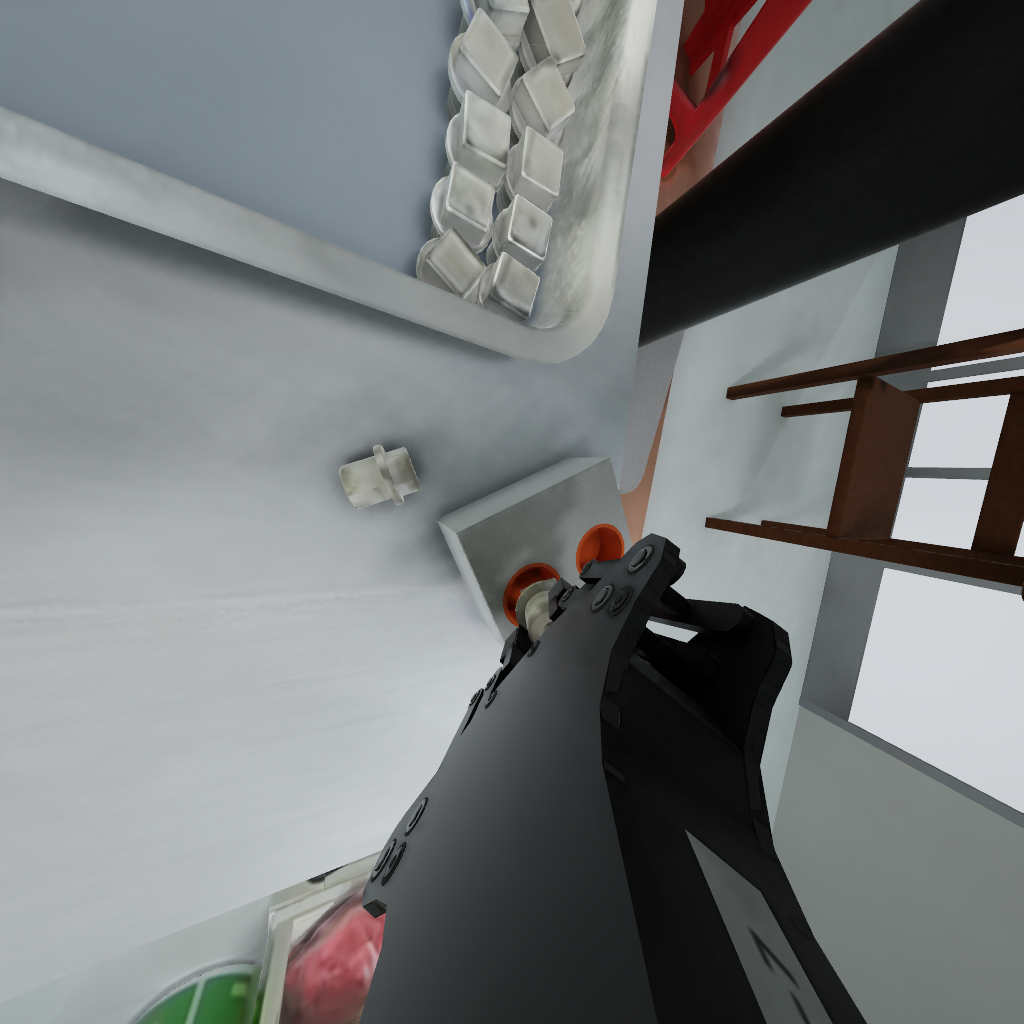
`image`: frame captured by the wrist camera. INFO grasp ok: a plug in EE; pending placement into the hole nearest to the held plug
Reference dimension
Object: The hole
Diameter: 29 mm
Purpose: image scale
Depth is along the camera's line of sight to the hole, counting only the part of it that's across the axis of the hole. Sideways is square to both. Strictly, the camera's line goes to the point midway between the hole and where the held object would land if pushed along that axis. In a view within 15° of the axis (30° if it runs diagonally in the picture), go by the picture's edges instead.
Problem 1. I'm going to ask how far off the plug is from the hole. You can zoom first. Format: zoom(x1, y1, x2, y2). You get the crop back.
zoom(490, 530, 620, 660)
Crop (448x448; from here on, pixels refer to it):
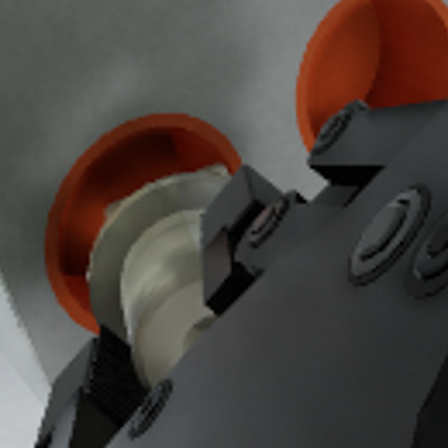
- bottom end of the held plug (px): (183, 238)
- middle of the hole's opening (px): (152, 227)
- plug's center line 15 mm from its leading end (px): (201, 291)
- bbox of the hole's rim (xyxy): [57, 126, 239, 327]
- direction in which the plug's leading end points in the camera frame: [-0.05, -0.16, 0.99]
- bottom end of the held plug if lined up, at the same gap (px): (174, 243)
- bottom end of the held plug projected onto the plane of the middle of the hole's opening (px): (161, 222)
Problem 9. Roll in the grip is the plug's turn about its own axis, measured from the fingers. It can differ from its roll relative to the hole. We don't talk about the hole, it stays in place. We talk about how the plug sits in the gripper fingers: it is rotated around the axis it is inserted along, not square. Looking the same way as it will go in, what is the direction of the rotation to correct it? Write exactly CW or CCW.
CCW
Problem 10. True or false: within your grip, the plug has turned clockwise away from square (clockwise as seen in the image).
True
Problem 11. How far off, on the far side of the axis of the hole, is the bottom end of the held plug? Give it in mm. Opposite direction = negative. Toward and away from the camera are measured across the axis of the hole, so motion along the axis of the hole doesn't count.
0.8
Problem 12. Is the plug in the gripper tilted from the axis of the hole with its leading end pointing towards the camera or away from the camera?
away
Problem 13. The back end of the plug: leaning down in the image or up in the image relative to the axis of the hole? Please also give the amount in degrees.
down, 15 degrees
